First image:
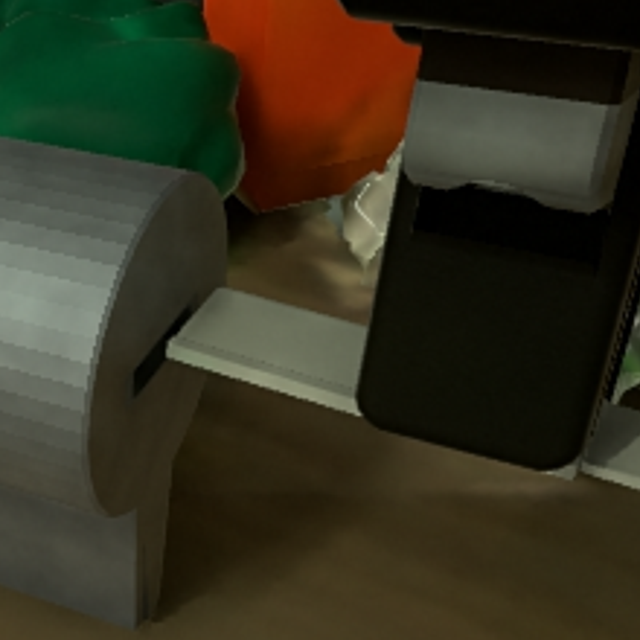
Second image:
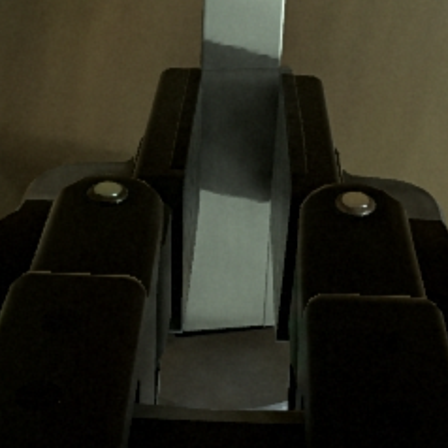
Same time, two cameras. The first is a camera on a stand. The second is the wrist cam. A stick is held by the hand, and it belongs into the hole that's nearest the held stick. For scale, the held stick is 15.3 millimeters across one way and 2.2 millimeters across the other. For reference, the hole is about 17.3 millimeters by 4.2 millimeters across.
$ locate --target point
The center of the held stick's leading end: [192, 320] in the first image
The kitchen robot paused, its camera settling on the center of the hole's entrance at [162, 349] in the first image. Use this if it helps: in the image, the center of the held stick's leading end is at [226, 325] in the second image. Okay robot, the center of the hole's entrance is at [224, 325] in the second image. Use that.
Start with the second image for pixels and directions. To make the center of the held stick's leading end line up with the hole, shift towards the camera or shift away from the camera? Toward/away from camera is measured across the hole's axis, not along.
away
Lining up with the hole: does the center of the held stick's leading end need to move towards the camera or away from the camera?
away
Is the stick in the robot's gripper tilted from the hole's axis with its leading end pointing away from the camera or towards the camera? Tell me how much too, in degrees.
towards, 3 degrees
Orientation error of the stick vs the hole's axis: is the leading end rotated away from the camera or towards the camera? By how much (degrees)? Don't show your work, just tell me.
towards, 3 degrees
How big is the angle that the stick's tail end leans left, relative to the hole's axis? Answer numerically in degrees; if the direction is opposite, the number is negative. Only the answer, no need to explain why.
0
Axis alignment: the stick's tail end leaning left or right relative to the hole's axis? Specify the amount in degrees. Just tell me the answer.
0 degrees
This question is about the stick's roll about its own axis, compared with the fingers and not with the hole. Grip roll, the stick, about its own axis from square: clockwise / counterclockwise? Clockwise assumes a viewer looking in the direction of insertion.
counterclockwise
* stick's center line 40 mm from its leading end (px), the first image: [557, 425]
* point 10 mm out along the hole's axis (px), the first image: [244, 369]
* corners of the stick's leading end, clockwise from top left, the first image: [219, 282], [217, 298], [164, 359], [166, 343]
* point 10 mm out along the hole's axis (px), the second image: [227, 272]
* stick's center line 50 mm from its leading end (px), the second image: [243, 26]
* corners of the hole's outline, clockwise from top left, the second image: [170, 323], [272, 312], [278, 326], [175, 338]
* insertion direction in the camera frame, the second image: [-0.05, 0.95, 0.32]
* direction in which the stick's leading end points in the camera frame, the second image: [-0.06, 0.96, 0.27]
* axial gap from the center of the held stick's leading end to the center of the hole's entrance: 3.2 mm
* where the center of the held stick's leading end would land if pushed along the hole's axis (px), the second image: [226, 342]
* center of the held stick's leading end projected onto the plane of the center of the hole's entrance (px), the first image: [166, 314]
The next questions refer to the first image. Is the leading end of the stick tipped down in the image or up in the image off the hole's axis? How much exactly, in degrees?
up, 3 degrees
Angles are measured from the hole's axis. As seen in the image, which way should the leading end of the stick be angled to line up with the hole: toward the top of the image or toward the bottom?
bottom
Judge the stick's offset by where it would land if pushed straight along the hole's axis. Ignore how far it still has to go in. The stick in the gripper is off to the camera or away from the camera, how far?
To the camera, 1.9 mm.
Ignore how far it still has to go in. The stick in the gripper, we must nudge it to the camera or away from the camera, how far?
Away from the camera, 1.9 mm.
